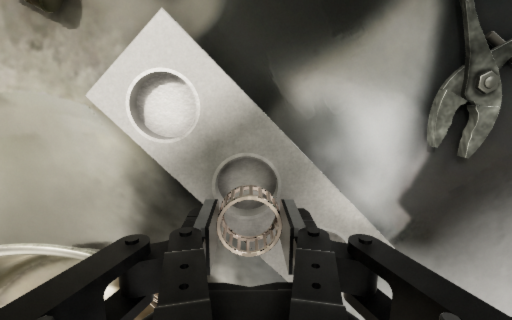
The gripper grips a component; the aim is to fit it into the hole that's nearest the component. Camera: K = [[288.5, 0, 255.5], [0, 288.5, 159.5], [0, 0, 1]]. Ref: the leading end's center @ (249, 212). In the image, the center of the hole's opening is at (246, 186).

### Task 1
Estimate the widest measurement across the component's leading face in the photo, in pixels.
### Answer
59 px

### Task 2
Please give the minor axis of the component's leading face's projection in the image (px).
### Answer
55 px

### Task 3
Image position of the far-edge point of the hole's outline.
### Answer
(245, 216)

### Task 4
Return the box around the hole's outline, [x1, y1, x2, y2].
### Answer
[215, 156, 277, 216]

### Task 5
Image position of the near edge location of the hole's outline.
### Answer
(248, 156)

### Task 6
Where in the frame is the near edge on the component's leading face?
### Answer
(250, 184)

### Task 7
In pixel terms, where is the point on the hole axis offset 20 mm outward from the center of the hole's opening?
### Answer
(245, 198)

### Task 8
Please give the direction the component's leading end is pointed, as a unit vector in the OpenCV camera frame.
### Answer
[-0.02, -0.22, 0.98]

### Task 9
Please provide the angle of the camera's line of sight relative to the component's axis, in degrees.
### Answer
23 deg

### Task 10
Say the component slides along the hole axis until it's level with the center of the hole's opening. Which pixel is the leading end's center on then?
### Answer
(249, 203)

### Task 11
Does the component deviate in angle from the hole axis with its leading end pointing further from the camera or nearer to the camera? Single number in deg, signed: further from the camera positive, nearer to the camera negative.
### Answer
0

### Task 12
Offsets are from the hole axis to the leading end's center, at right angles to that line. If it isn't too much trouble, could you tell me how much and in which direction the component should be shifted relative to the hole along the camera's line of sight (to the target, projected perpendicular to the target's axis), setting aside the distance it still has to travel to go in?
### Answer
10 mm toward the camera

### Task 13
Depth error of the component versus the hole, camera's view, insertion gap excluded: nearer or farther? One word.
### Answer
farther
